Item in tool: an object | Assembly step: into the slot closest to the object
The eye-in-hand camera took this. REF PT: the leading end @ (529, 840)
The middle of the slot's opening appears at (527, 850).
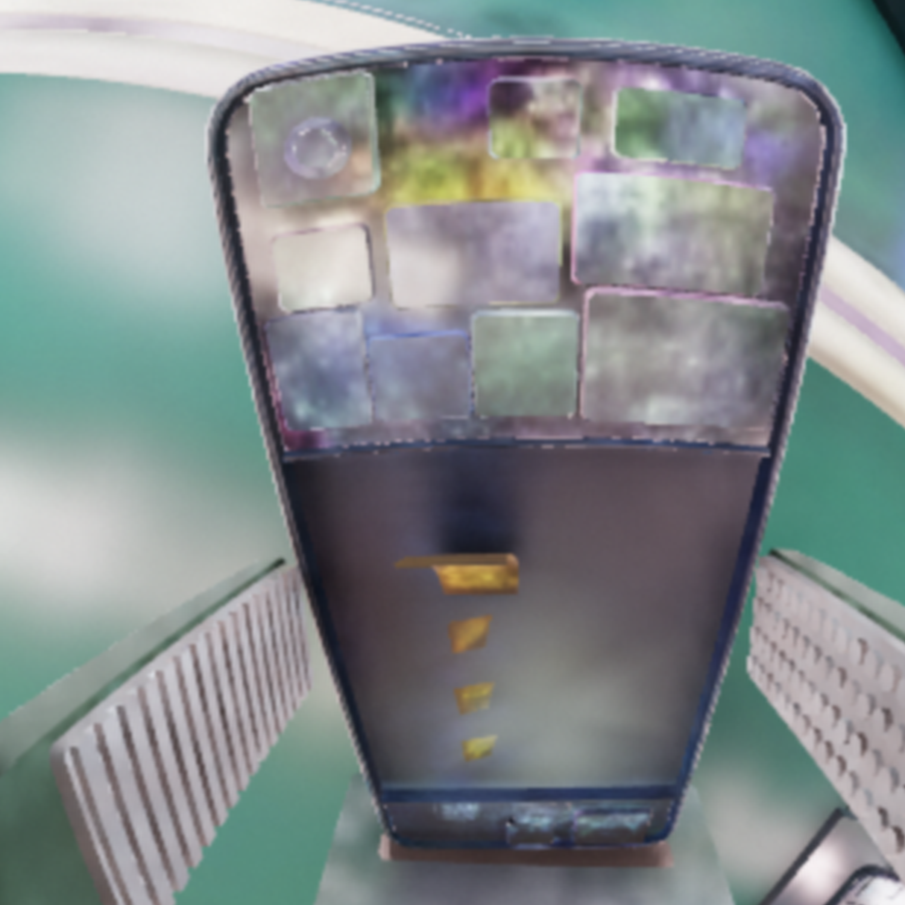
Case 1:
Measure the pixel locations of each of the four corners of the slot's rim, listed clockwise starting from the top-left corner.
(383, 830), (668, 839), (675, 867), (377, 858)

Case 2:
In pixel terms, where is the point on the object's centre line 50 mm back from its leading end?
(528, 721)

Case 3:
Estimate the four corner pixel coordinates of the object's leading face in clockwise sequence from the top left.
(406, 828), (652, 825), (655, 849), (404, 852)

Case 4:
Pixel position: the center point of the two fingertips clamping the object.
(528, 602)

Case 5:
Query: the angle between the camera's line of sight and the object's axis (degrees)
29.0 deg

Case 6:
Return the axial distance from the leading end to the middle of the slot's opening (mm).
3.7 mm

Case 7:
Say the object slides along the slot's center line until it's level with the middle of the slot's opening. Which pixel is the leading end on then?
(528, 850)

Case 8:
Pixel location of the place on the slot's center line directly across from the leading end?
(528, 840)

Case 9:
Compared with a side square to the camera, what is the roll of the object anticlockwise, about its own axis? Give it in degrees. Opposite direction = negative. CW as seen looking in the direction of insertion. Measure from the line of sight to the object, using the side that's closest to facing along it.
0.3

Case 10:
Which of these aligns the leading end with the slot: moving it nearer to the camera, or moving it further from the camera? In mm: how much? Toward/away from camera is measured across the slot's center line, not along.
Nearer, 0.2 mm

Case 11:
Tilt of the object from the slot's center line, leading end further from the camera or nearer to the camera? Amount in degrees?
Further, 19.0 deg

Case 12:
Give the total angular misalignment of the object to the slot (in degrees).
19.1 deg
